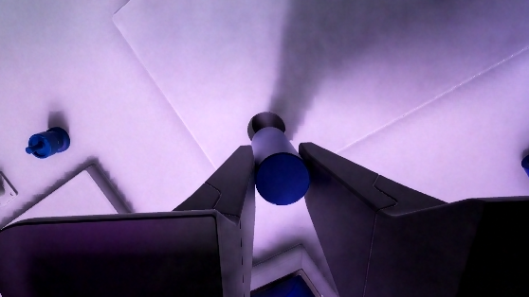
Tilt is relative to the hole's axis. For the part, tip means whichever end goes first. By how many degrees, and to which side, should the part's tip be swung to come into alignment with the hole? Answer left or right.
7.5 degrees, right

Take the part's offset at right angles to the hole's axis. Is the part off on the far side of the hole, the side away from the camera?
Yes

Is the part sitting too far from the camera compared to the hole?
Yes

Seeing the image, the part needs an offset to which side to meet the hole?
The left

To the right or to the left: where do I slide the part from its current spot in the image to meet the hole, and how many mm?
To the left, 3.5 mm

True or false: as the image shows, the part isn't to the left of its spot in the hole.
True

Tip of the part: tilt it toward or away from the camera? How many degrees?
Toward, 7.5°
